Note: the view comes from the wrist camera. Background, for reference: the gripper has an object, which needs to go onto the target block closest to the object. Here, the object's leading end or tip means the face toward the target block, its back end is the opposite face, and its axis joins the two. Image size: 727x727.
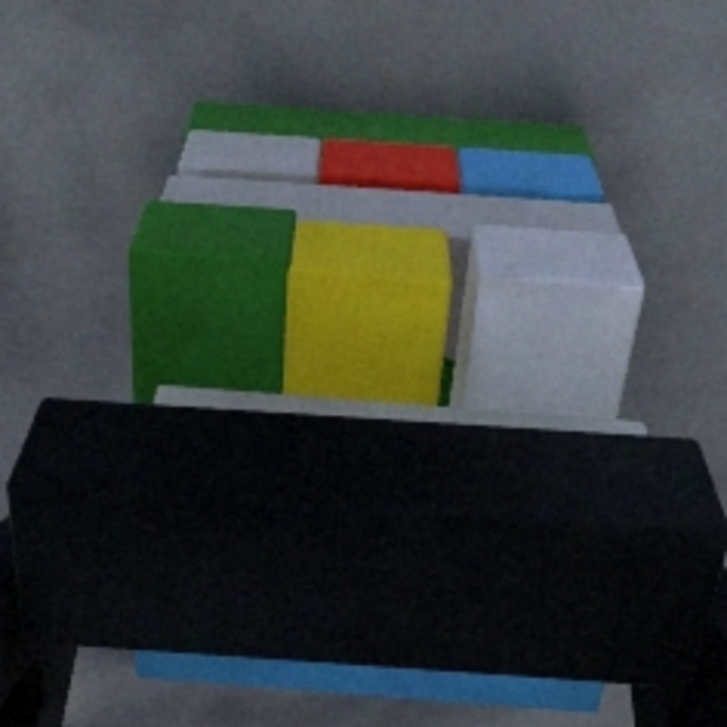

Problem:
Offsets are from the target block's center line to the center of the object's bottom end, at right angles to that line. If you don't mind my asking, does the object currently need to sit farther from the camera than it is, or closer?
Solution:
farther

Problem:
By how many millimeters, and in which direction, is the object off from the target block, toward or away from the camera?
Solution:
3.0 mm toward the camera
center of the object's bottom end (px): x=361, y=493
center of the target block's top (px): x=365, y=338
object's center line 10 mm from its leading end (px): x=359, y=590
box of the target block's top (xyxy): [280, 266, 456, 406]
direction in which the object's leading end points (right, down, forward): [0.05, -0.46, 0.89]
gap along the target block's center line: 25.4 mm
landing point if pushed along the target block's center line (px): x=365, y=314
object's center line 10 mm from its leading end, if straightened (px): x=359, y=590
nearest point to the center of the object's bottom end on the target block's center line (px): x=362, y=521
